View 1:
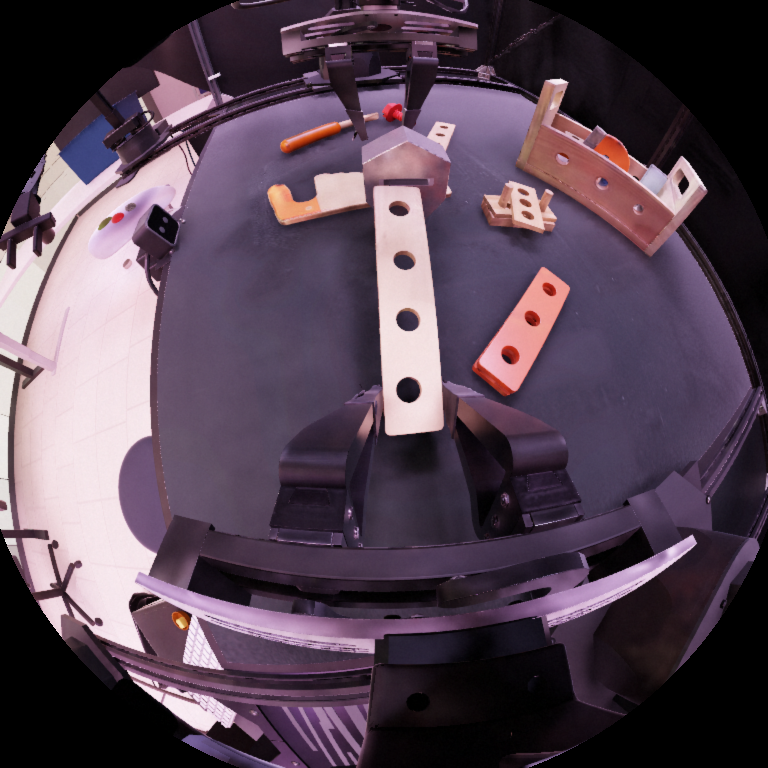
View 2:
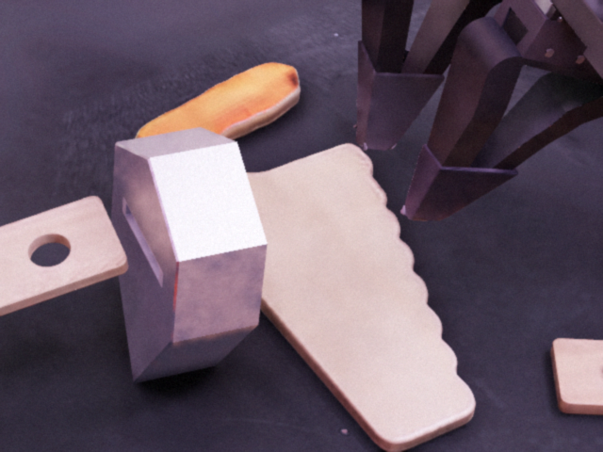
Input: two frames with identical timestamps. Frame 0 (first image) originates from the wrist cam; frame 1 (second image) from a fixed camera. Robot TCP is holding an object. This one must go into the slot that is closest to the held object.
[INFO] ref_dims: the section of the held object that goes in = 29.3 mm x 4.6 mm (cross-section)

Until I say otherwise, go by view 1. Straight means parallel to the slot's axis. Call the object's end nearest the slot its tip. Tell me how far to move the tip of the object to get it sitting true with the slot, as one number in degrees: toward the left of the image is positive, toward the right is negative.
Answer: 3°
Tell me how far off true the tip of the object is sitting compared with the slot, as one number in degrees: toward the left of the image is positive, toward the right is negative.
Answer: -3°
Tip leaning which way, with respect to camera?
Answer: Toward the camera.
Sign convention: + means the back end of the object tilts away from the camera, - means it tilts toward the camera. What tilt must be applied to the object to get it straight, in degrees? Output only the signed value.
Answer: -12
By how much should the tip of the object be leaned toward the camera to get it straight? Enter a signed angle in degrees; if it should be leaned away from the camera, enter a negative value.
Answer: -12°
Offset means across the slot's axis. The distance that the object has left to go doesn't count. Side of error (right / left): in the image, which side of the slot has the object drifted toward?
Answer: Left
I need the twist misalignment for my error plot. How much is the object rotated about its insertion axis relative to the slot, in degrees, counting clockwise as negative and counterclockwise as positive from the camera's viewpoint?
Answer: -5°
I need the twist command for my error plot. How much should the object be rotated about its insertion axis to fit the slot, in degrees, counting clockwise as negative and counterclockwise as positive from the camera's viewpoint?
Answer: 5°
